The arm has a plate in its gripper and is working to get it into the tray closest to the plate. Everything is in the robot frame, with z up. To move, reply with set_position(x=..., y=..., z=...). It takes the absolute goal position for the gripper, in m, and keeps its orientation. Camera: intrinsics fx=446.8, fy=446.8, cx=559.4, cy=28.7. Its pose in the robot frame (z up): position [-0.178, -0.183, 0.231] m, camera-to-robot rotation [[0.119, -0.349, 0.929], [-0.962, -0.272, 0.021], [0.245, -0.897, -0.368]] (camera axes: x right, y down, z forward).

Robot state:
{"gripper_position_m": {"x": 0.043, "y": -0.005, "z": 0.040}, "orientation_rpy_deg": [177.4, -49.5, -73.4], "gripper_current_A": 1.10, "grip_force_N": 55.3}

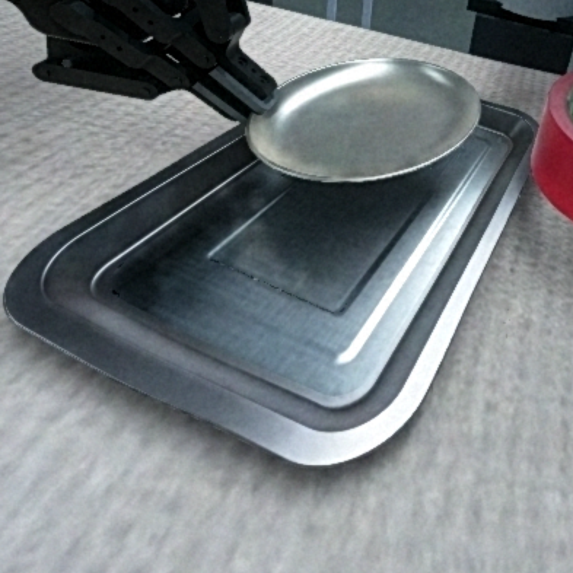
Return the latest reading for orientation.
[177.4, -49.5, -73.4]
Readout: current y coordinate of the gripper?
-0.005
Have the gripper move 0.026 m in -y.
set_position(x=0.043, y=-0.031, z=0.040)
